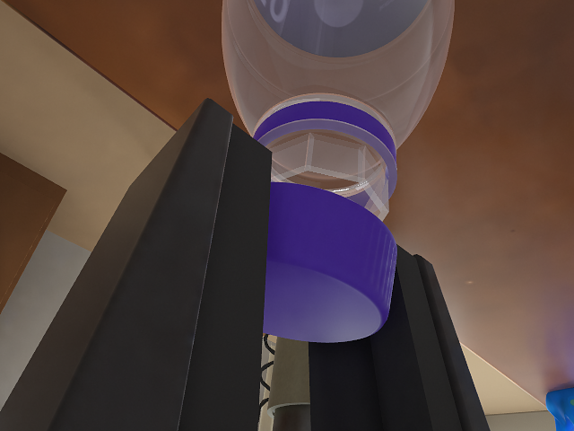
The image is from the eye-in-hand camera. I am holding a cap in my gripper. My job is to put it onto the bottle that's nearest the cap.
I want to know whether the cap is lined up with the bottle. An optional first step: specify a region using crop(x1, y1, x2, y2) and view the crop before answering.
crop(150, 40, 450, 340)
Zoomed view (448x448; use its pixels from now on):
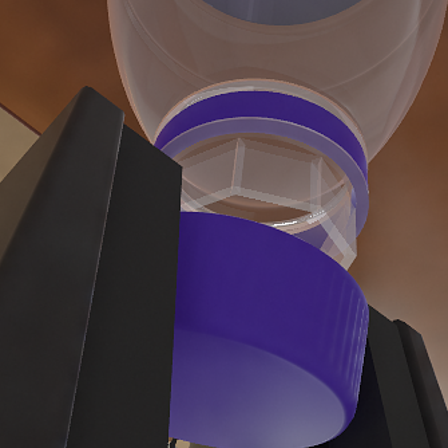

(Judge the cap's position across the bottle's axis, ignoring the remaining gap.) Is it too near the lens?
Yes

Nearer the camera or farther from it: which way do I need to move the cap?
Farther from it.

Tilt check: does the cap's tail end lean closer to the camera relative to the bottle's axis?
no

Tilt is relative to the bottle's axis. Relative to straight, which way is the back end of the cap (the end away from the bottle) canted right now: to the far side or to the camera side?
Far side

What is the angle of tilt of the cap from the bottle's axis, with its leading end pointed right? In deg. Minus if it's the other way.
5

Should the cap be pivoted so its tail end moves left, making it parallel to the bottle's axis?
no
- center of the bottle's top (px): (249, 258)
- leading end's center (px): (220, 301)
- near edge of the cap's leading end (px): (226, 213)
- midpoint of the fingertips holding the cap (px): (212, 293)
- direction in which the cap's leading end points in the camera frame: [0.20, -0.82, 0.54]
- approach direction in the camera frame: [0.12, -0.80, 0.59]
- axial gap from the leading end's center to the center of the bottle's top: 0.0115 m
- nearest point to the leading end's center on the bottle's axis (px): (242, 333)
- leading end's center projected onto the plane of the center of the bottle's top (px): (230, 224)
